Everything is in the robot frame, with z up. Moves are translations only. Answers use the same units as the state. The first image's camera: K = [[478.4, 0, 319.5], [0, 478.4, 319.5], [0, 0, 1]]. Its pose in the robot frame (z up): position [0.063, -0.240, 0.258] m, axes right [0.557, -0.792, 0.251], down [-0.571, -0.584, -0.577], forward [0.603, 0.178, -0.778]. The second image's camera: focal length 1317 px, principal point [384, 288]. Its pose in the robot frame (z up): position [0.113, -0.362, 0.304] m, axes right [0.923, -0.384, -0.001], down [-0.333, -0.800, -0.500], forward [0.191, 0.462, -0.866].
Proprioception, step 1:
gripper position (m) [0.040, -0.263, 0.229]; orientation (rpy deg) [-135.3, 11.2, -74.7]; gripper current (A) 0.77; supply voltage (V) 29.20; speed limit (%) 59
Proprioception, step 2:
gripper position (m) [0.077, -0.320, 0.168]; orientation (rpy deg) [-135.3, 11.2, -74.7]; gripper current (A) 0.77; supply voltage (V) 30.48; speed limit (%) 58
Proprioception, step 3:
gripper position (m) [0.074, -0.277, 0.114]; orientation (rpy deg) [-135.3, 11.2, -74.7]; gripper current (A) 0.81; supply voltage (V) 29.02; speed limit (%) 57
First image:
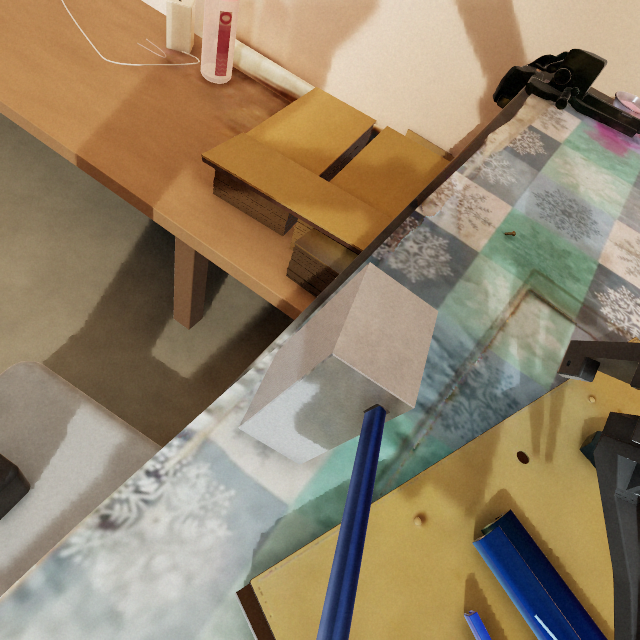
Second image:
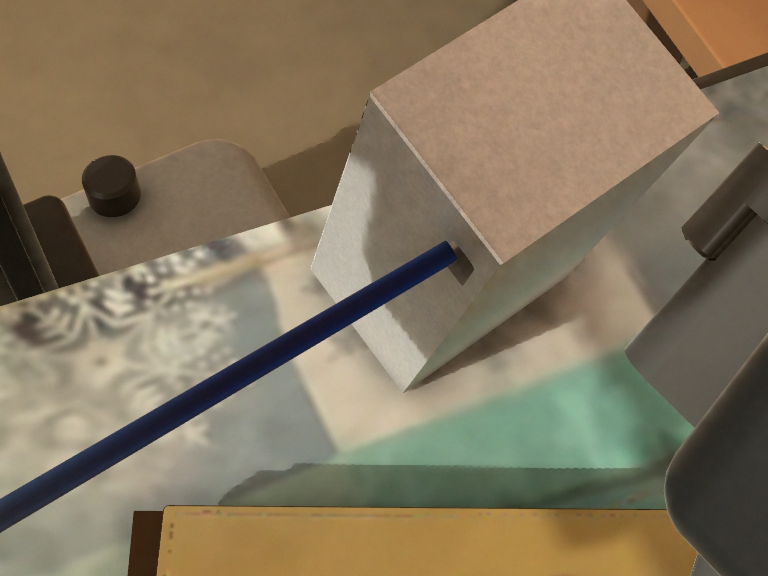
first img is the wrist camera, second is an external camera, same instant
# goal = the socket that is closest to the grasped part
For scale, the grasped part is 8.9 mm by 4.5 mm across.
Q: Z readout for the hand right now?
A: 0.114
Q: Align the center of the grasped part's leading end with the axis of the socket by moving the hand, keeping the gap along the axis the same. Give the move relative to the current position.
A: [0.000, -0.001, -0.004]
